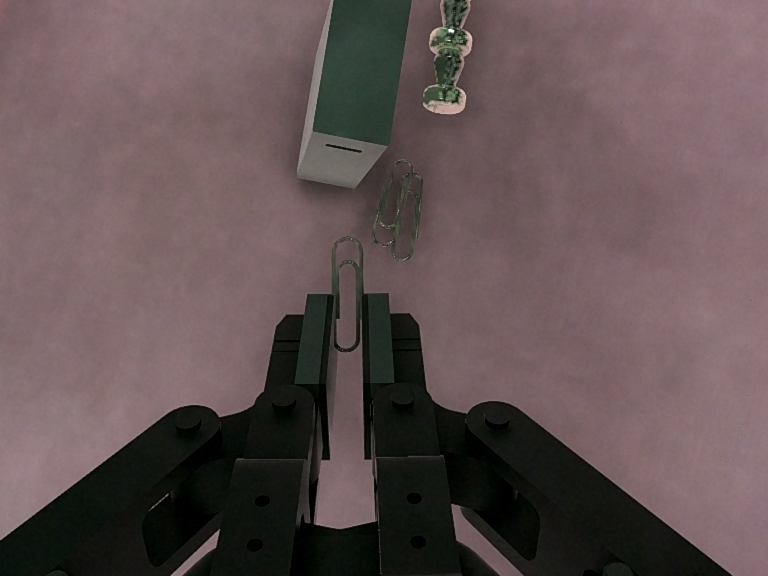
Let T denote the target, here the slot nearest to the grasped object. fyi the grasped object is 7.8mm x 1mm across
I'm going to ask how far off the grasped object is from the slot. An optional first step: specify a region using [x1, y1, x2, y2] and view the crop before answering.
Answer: [200, 120, 500, 420]
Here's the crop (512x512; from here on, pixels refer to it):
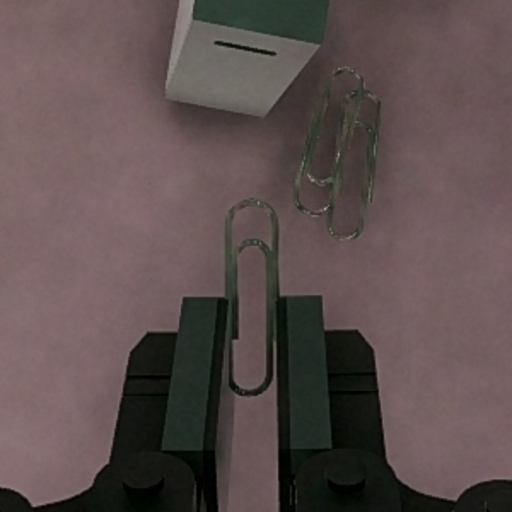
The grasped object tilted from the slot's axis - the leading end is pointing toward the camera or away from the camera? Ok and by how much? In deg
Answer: 3.6° away
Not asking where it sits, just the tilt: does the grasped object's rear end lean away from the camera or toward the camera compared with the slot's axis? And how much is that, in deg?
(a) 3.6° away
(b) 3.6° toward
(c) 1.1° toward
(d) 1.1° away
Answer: b
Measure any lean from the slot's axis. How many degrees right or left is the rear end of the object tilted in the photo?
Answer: 9.1° right.
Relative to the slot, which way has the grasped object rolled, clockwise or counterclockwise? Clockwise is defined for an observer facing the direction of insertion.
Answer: Counterclockwise
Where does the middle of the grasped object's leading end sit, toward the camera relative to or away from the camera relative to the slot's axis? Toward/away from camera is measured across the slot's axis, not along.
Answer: Toward
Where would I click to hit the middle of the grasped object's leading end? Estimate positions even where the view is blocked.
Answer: (251, 198)
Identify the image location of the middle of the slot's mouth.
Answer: (245, 48)
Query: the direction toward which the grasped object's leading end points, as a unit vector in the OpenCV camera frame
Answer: [-0.01, -0.99, 0.13]
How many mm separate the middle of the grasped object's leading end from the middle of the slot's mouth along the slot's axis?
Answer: 22.6 mm
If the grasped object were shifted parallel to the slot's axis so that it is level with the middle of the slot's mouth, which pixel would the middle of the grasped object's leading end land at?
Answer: (275, 45)
